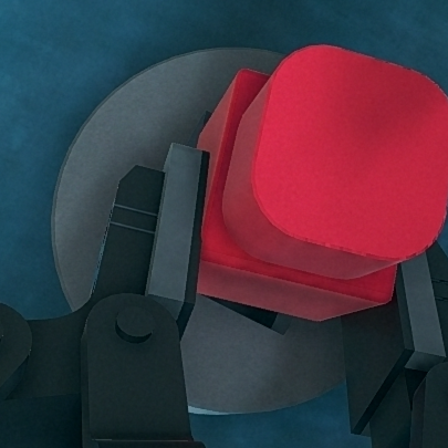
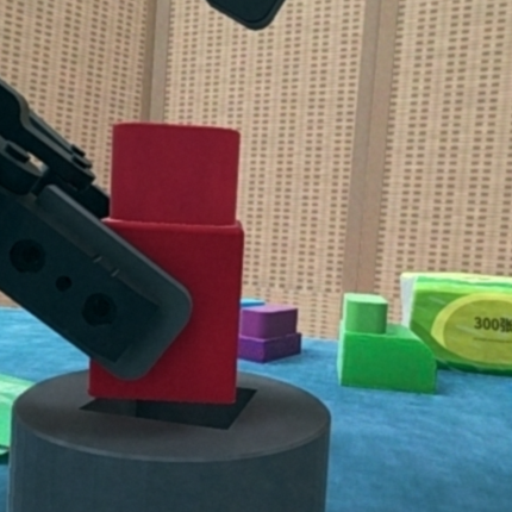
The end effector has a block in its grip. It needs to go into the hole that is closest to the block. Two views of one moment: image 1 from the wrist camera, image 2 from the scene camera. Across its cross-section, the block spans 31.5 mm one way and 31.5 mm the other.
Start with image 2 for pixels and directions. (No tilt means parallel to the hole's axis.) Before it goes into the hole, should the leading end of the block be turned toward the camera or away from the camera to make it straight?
toward
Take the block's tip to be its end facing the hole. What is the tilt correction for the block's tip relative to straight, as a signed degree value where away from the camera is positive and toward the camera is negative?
-5°
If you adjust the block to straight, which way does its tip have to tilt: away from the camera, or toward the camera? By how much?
Toward the camera, 5 degrees
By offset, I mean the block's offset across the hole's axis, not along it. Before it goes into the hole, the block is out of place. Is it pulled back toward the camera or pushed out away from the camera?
Pulled back
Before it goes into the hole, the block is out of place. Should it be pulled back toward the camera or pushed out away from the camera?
Pushed out
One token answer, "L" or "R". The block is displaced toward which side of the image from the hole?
L
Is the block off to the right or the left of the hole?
It's off to the left.
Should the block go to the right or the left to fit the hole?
It should go to the right.
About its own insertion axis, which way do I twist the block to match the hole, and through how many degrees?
Clockwise, through 14 degrees.
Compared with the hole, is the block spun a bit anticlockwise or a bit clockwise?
anticlockwise
